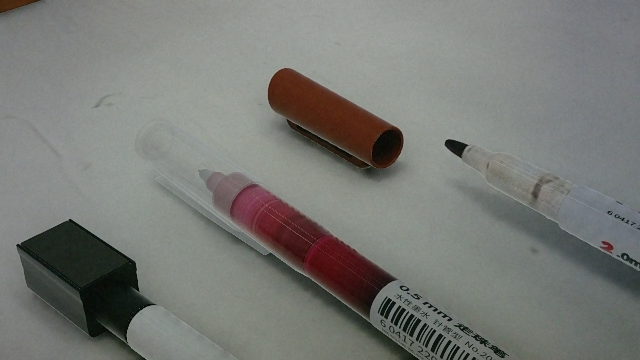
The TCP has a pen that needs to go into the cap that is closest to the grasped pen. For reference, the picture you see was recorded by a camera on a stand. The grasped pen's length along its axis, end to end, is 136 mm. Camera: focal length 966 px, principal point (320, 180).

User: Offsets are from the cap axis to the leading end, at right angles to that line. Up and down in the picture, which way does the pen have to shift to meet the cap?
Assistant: Down

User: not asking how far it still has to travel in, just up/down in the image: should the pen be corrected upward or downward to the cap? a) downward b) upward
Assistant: a
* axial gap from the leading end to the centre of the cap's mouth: 13 mm

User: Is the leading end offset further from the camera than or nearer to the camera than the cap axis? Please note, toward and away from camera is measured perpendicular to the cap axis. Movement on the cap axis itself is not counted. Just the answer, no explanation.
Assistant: further

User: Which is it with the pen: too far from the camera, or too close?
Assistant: Too far from the camera, 2 mm.
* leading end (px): (445, 142)
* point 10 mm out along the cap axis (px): (416, 164)
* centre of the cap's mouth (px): (387, 148)
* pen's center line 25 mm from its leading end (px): (529, 185)
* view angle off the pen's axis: 53°
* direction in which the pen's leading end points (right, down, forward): [-0.62, -0.39, 0.68]
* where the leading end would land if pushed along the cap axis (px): (408, 122)
